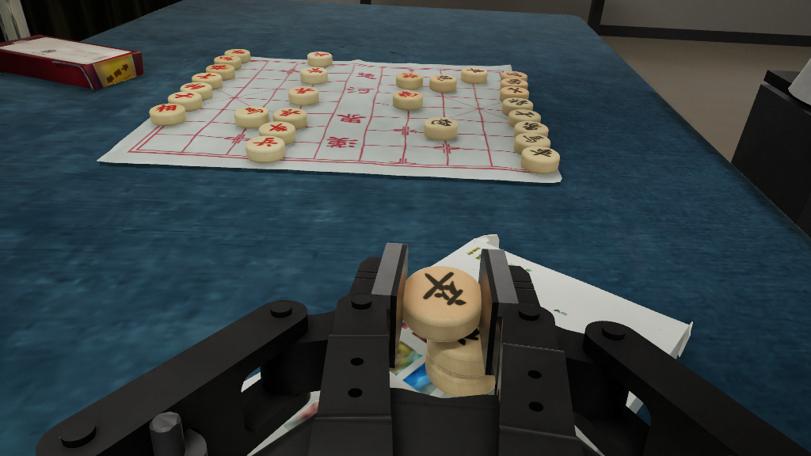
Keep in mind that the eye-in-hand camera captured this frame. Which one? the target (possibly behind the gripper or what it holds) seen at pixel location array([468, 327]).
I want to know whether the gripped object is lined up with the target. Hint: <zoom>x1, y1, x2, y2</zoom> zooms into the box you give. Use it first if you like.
<zoom>350, 206, 600, 456</zoom>
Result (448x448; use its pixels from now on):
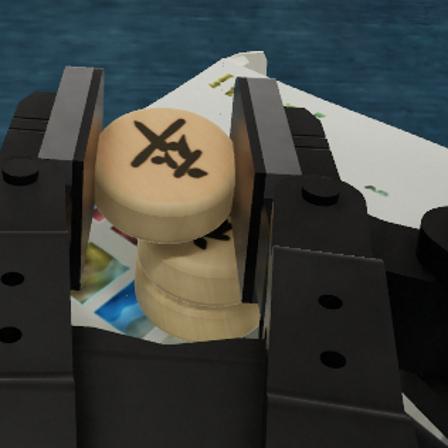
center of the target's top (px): (211, 217)
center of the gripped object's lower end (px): (162, 192)
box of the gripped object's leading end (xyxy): [91, 142, 234, 248]
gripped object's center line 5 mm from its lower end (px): (164, 172)
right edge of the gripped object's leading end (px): (234, 200)
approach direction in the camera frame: [-0.04, 0.85, 0.52]
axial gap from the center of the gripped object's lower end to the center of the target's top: 4.8 mm
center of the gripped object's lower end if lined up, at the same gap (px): (213, 197)
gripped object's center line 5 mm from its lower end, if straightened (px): (164, 170)
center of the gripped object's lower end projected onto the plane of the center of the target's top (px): (161, 212)

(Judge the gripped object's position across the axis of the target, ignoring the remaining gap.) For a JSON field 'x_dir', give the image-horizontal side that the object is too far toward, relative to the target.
left

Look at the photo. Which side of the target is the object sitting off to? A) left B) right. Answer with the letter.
A

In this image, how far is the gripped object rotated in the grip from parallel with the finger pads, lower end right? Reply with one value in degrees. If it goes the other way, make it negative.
0

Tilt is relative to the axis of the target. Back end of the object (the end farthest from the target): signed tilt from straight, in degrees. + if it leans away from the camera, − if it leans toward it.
-6°

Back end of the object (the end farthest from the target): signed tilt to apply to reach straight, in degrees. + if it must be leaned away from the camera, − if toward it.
6°
